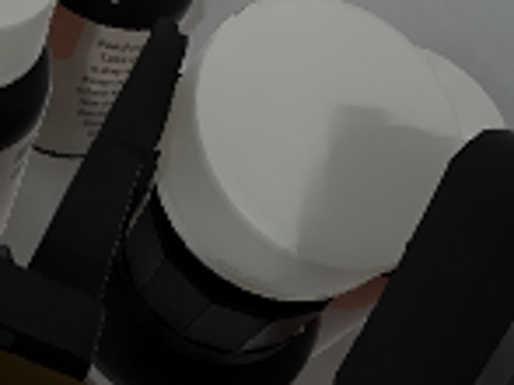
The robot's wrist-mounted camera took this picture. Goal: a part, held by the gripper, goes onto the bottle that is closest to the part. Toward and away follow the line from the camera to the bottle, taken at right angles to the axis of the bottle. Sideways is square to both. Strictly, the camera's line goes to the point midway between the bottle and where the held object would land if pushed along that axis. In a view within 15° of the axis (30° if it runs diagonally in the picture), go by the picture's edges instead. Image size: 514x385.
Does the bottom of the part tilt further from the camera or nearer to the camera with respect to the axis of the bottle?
further
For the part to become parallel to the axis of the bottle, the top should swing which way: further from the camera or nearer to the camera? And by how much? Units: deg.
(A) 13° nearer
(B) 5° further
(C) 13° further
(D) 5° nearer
C
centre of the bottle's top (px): [256, 221]
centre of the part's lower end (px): [289, 164]
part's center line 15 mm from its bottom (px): [330, 131]
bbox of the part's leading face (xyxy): [152, 44, 407, 301]
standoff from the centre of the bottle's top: 0.0170 m
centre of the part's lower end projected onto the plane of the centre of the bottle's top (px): [248, 214]
